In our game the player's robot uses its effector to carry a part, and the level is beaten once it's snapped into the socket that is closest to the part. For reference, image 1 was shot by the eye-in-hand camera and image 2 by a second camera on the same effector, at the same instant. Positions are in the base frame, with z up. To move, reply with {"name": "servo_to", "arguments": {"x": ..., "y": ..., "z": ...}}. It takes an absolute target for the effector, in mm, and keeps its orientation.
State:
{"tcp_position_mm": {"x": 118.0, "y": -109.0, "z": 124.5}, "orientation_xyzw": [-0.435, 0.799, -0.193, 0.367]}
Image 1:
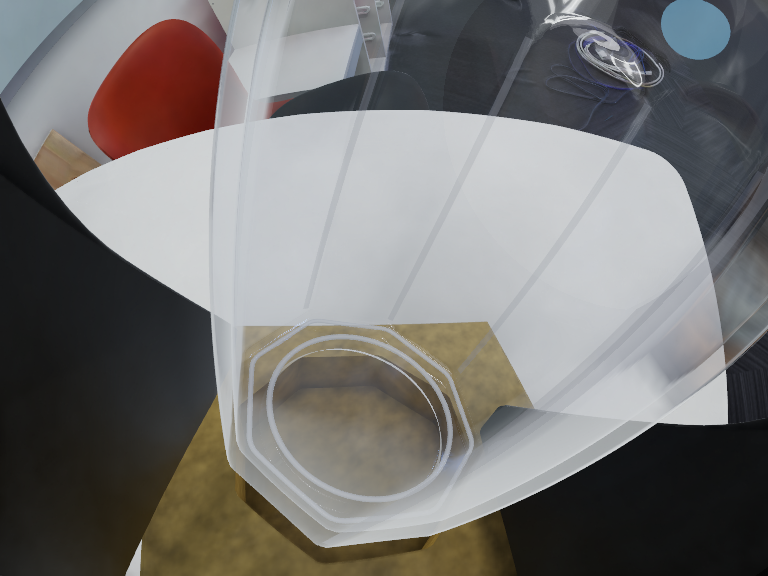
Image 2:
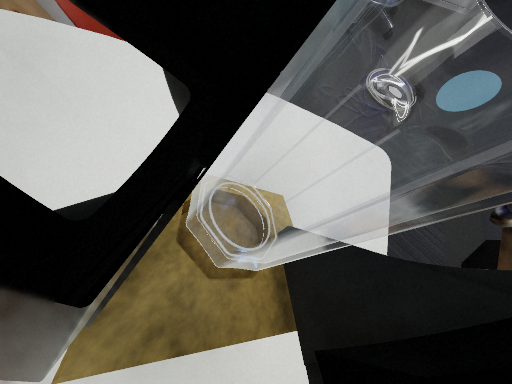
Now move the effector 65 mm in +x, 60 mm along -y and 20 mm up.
{"name": "servo_to", "arguments": {"x": 183.0, "y": -169.0, "z": 144.5}}
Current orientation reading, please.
[-0.435, 0.799, -0.193, 0.367]
